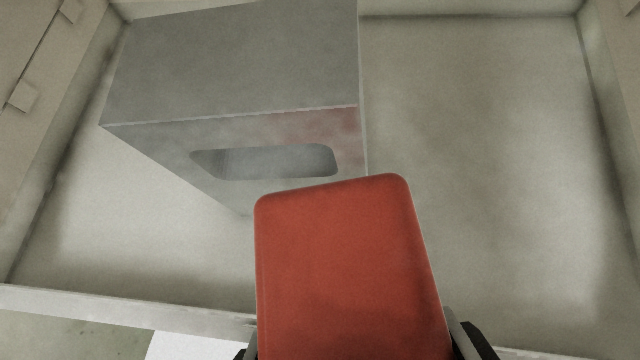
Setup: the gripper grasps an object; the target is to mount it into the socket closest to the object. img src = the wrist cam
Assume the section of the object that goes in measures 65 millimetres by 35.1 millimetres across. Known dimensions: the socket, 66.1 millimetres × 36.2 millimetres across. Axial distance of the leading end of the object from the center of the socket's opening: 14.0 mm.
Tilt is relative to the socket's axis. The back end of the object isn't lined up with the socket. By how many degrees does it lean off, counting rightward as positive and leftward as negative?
+8°
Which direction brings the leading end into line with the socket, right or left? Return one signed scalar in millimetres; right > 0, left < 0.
-29.9
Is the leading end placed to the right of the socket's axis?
Yes
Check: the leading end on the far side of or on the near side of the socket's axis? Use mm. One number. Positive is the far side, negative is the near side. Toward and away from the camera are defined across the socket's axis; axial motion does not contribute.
-4.8
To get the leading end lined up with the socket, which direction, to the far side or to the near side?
Far side
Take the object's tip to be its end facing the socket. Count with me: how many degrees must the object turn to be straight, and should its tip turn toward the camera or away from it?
5 degrees, toward the camera.
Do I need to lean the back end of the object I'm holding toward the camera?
No.
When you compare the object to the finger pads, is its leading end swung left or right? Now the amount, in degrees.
1° left
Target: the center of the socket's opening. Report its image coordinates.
(266, 164)
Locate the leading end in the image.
(330, 192)
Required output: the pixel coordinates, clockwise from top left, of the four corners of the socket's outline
(180, 151), (330, 142), (340, 176), (219, 181)
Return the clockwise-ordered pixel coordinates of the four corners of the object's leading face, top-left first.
(257, 192), (397, 167), (392, 193), (276, 213)
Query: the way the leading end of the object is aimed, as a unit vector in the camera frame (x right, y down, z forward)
[-0.12, -0.90, 0.43]
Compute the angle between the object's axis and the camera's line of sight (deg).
67
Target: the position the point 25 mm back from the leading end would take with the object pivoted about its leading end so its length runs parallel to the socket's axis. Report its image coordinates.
(329, 248)
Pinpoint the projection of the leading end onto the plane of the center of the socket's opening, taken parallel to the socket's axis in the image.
(330, 164)
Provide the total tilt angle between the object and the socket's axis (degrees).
9
